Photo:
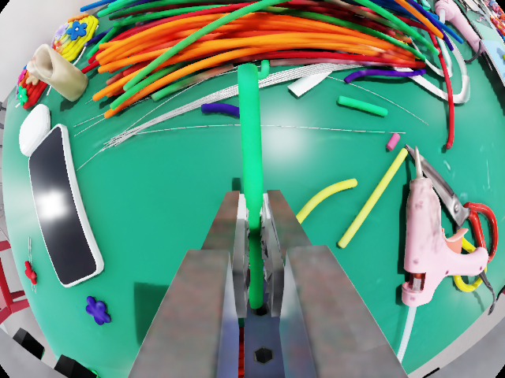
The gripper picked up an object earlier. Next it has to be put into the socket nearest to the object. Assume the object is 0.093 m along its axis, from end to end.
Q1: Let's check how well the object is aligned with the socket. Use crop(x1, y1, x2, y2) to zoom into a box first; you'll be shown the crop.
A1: crop(210, 250, 310, 350)
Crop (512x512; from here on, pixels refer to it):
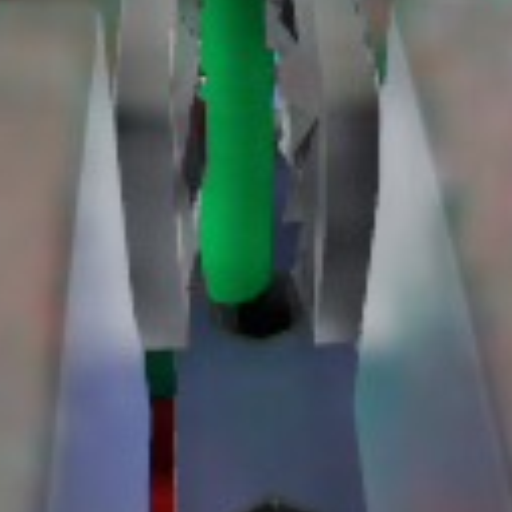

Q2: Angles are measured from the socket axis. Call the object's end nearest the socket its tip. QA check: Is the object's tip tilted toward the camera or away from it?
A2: The tip is tilted 3° toward the camera.

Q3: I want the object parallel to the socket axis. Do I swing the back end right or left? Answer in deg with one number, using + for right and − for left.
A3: -5

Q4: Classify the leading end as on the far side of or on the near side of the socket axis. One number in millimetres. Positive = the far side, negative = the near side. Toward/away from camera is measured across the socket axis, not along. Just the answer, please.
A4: +0.6

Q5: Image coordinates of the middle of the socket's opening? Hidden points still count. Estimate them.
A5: [259, 305]

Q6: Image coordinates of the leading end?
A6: [232, 286]

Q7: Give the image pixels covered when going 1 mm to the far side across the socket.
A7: 8.7

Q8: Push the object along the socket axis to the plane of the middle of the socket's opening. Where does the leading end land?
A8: [235, 304]

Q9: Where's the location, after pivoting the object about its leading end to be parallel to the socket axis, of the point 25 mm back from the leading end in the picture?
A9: [196, 73]
